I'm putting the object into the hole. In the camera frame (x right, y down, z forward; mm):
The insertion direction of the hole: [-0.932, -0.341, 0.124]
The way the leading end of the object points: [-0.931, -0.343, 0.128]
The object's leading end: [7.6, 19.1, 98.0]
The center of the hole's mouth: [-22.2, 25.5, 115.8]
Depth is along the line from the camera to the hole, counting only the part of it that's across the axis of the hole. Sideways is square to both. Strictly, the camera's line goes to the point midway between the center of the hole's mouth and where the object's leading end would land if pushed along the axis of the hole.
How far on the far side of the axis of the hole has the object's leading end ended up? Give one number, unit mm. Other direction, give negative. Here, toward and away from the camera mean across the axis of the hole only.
-18
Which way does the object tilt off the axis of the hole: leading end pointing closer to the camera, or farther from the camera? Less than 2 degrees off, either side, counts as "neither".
neither
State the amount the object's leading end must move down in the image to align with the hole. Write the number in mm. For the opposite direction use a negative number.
13
